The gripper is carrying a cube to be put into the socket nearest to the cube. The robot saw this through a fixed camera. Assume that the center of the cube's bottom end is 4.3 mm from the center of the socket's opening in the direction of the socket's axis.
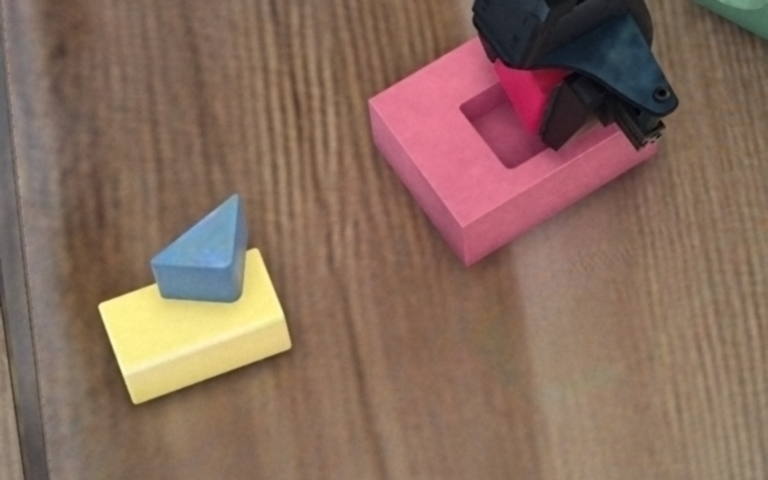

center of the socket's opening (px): (521, 116)
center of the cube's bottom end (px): (547, 88)
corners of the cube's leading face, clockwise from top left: (491, 66), (567, 40), (604, 109), (527, 137)
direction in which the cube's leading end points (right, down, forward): [-0.14, 0.41, 0.90]
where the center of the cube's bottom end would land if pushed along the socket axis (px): (547, 94)
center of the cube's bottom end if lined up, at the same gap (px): (521, 110)

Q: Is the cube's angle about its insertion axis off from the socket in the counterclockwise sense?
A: No.

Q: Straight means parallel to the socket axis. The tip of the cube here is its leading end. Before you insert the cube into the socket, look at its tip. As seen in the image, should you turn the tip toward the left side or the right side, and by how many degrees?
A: The right side, 12 degrees

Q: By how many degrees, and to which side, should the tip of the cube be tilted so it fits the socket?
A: 12° to the right

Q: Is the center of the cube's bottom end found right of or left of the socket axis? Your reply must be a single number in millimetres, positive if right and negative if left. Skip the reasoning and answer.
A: 9.7

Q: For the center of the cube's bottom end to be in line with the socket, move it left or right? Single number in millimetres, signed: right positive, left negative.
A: -9.7

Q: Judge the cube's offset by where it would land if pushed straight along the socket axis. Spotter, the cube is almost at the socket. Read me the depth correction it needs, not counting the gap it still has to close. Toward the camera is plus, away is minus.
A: +8.4 mm

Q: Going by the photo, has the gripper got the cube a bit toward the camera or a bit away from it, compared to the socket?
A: A bit away from the camera, 8.4 mm.

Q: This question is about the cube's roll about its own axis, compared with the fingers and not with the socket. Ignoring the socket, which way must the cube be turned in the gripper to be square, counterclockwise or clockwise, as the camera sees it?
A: It must be turned counterclockwise in the gripper.

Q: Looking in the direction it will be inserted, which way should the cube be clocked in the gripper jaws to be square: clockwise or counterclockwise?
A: Counterclockwise
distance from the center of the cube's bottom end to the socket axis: 12.8 mm
